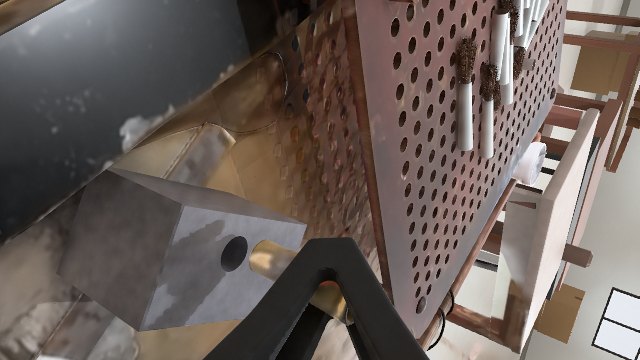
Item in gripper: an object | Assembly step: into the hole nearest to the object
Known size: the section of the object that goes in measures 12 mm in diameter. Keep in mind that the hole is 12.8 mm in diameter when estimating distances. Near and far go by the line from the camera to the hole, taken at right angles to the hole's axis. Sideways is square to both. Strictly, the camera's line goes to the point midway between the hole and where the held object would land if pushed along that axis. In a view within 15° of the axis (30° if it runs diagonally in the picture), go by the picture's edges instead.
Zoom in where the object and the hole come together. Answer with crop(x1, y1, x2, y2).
crop(170, 180, 340, 350)
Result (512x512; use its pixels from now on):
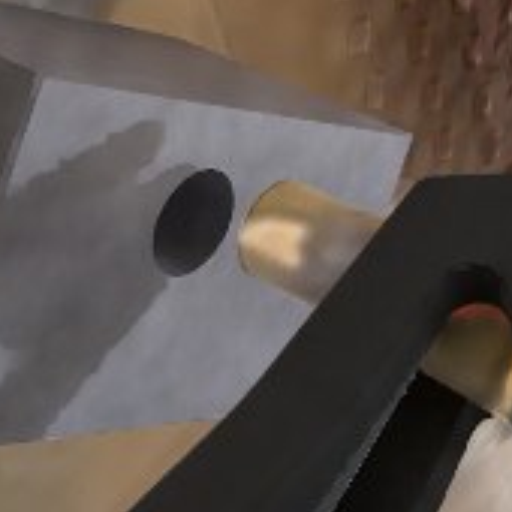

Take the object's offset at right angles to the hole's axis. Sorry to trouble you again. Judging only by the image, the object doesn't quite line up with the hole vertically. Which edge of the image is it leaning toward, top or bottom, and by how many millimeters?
Top, 3 mm

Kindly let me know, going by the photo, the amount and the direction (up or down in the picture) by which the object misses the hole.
Up, 3 mm

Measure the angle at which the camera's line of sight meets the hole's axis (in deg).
53

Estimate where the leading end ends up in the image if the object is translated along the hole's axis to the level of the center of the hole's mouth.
(200, 192)

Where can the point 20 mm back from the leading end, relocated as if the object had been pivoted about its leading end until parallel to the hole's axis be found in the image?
(416, 296)

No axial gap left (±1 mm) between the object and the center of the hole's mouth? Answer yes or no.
No

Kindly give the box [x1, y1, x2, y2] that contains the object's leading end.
[233, 177, 302, 273]

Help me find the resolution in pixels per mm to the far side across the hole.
5.3

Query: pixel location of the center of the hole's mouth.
(194, 222)

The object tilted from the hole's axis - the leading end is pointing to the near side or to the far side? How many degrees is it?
1° to the near side

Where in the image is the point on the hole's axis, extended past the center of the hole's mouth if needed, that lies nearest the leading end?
(262, 257)

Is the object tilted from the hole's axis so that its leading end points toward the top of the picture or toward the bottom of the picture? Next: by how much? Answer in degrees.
1° up

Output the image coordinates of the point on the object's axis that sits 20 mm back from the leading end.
(416, 298)

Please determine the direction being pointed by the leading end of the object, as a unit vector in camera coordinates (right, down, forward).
[-0.81, -0.30, 0.51]

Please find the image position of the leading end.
(269, 225)

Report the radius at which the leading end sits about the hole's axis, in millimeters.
4
